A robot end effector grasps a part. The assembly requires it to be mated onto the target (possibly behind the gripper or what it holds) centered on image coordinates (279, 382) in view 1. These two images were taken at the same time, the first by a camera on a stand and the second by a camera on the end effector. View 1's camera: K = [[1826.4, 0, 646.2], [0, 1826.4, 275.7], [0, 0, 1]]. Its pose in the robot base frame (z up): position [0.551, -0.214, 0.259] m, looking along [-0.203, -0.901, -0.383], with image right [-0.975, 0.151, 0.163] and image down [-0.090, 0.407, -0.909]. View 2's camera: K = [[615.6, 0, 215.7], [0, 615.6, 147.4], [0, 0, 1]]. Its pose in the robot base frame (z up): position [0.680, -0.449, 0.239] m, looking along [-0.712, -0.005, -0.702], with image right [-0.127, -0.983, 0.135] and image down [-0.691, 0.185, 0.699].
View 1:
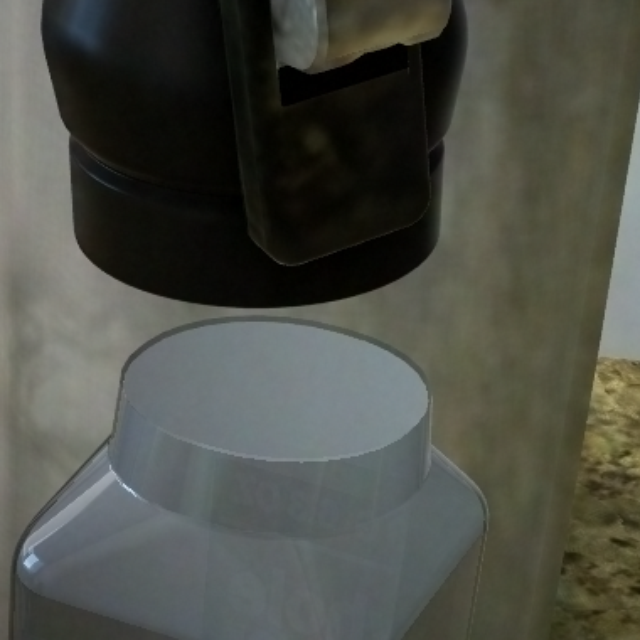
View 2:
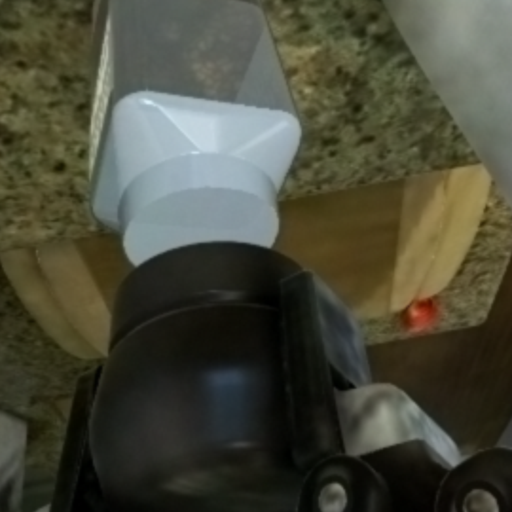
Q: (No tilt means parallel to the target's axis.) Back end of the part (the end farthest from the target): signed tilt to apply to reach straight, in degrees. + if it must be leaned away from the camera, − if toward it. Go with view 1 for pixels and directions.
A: 3°

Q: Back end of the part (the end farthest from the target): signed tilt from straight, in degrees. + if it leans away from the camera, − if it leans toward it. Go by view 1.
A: -3°

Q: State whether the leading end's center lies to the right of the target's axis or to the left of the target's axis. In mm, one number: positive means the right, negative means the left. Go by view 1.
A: -4.4

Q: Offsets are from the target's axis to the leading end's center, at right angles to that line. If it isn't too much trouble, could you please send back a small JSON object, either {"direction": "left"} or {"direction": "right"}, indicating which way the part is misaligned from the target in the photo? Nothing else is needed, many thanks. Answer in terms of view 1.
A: {"direction": "left"}
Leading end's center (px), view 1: (260, 227)
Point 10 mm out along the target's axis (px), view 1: (286, 316)
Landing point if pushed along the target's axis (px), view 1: (247, 375)
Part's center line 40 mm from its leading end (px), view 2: (230, 490)
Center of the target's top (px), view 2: (202, 241)
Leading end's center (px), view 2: (215, 305)

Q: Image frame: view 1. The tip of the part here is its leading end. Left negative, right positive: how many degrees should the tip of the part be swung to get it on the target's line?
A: -4°

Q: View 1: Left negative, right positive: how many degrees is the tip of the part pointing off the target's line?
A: 4°
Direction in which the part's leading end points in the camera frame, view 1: [-0.10, 0.89, 0.44]
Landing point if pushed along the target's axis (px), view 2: (203, 230)

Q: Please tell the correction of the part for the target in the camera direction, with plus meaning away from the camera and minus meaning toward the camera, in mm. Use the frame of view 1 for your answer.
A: -1.1 mm

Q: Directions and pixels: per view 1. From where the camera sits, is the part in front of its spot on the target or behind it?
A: behind

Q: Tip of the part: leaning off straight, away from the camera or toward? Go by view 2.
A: Away

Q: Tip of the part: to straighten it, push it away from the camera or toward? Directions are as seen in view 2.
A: Toward
